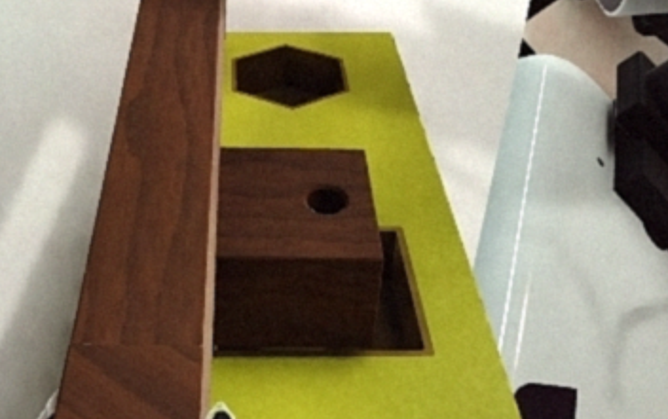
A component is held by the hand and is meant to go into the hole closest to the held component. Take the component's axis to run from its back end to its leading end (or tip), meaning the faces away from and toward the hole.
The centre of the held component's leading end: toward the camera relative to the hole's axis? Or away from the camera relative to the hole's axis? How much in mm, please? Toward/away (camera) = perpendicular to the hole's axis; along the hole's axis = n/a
toward, 3.7 mm
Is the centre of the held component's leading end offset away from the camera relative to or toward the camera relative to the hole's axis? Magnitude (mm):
toward, 3.7 mm
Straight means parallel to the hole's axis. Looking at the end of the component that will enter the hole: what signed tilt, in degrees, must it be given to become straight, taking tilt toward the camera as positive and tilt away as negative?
3°
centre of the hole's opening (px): (312, 285)
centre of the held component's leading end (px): (273, 285)
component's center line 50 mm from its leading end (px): (284, 43)
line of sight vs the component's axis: 45°
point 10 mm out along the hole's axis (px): (315, 242)
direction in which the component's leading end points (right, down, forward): [-0.02, 0.86, 0.52]
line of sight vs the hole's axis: 48°
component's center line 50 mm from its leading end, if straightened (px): (280, 34)
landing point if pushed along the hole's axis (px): (273, 297)
